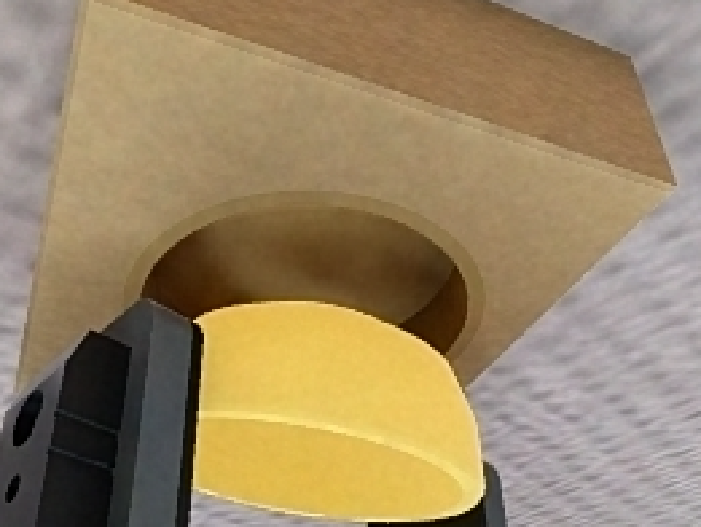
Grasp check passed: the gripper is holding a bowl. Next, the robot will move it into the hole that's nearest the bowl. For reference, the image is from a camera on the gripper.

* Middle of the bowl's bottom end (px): (320, 344)
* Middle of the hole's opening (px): (304, 322)
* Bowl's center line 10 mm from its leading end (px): (309, 409)
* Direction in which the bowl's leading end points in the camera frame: [0.15, -0.93, 0.35]
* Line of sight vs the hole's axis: 53.3°
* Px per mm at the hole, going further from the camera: 4.1
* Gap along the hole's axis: 4.1 mm
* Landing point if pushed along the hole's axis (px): (319, 321)
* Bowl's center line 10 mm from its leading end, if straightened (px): (322, 404)
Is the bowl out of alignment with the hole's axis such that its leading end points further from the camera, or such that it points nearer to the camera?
Nearer
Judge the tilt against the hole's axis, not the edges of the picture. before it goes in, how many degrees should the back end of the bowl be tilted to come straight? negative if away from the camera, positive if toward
+10.5°
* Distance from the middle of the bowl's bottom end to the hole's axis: 2.3 mm
